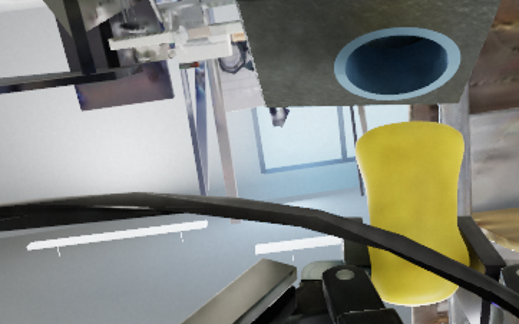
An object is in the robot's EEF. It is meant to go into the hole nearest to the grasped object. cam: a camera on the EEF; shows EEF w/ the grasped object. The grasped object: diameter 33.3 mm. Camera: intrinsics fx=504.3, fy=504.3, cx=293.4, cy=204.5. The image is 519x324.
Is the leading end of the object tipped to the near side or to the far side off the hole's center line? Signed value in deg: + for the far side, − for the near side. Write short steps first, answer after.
If it were straight, the object would be seen about 63° from end-on
It's seen about 71° from end-on
Its tail end leans 71 - 63 = 8° to the far side, so its leading end points to the near side
=> -8
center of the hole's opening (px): (395, 67)
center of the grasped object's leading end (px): (407, 138)
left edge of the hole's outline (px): (344, 72)
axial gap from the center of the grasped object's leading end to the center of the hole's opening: 26.6 mm
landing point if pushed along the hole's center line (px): (403, 67)
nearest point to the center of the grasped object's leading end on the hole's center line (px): (398, 138)
